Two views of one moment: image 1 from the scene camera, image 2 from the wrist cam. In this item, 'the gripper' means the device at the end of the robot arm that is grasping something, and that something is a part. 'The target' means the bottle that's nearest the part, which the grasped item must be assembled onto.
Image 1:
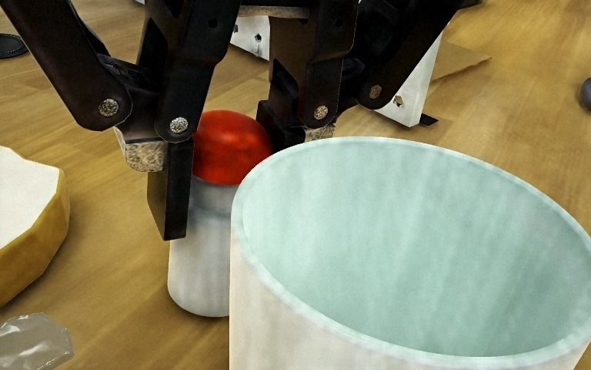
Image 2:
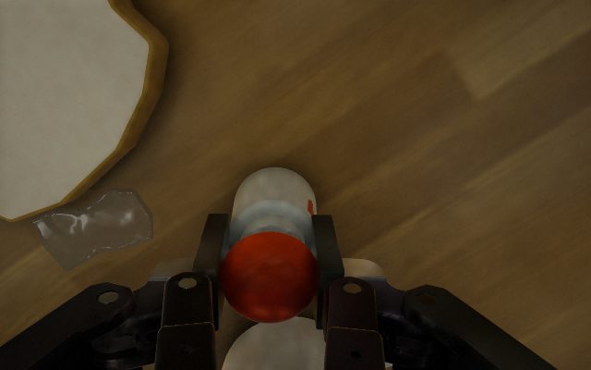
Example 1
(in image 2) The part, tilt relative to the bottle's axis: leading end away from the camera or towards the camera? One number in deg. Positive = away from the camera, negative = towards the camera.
-9
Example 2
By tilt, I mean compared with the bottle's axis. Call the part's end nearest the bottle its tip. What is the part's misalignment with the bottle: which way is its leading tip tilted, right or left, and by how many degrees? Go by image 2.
Left, 2 degrees
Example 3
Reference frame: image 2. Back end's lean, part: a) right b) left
a
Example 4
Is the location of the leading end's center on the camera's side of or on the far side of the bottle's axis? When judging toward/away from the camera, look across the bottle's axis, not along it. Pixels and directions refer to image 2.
Far side
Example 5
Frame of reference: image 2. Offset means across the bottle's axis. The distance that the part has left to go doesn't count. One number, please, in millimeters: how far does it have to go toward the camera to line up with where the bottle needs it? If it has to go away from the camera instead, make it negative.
+2 mm
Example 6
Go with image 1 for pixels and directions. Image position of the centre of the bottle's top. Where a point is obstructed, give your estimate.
(221,168)
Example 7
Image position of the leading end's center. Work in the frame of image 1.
(224,156)
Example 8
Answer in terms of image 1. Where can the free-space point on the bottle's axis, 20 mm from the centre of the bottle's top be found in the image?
(224,112)
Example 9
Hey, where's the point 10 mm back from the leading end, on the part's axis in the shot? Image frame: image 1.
(228,130)
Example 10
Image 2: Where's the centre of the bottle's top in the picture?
(271,256)
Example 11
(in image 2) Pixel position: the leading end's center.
(269,271)
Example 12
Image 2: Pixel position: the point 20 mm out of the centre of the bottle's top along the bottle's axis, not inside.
(269,286)
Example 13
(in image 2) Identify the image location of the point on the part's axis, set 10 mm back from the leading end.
(269,291)
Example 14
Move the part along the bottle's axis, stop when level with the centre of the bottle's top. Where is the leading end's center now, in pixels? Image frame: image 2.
(270,263)
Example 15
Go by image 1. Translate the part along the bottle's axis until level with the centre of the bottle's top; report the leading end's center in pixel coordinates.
(223,172)
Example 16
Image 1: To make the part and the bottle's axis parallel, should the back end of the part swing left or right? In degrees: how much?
5° left
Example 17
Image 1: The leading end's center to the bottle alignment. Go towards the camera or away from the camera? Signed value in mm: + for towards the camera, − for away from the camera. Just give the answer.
-2
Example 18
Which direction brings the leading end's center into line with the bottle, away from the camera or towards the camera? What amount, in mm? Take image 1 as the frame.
2 mm away
